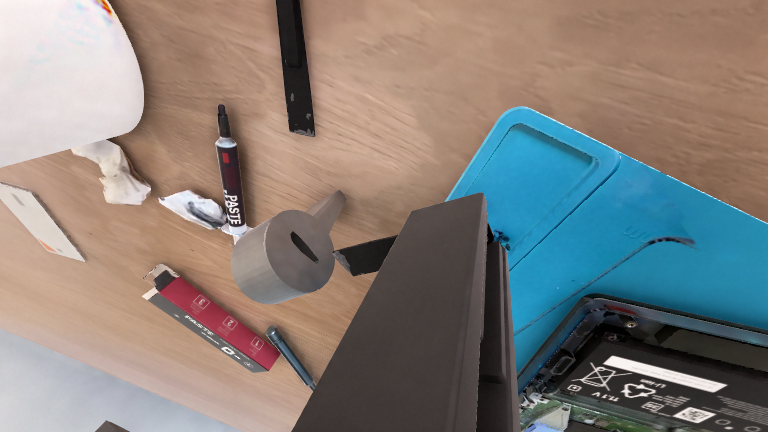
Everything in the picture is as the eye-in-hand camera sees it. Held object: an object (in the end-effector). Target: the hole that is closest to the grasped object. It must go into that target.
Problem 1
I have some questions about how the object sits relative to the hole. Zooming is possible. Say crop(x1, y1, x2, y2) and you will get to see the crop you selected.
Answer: crop(270, 200, 400, 330)
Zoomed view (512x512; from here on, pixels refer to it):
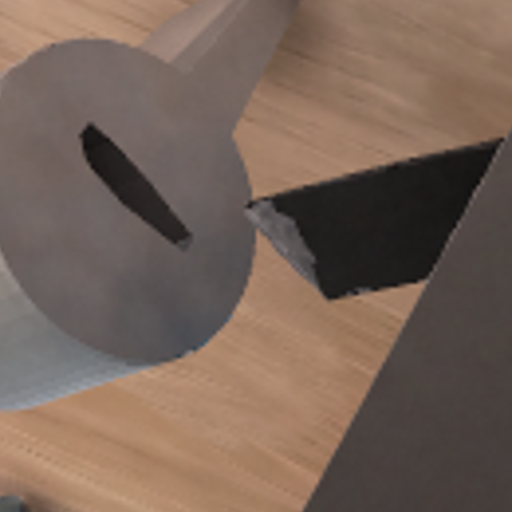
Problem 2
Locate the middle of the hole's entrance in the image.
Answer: (136, 192)
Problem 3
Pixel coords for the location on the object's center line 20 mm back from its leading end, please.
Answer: (433, 220)
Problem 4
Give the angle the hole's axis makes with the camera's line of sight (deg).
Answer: 43.4°
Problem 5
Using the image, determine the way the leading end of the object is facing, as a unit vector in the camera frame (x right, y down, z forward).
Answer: [-0.83, 0.26, 0.50]
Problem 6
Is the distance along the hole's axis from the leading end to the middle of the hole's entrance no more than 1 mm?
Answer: no
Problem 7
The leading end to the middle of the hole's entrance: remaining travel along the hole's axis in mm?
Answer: 13.3 mm
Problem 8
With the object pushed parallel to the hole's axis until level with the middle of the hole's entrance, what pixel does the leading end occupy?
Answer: (194, 286)
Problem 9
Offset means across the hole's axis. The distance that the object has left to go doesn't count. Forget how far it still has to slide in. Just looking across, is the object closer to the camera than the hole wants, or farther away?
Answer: farther away
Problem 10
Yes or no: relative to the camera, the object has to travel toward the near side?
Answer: Yes
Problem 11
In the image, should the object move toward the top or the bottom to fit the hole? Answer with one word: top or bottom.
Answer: top
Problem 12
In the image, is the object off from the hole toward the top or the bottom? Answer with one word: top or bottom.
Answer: bottom
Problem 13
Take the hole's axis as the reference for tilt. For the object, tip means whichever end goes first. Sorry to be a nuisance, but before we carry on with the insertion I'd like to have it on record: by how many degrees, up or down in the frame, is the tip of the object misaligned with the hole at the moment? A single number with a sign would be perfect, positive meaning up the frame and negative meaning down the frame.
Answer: +6.2°
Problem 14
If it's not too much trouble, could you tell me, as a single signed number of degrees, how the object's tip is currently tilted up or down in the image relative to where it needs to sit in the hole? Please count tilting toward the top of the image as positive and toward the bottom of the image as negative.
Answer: +6.2°
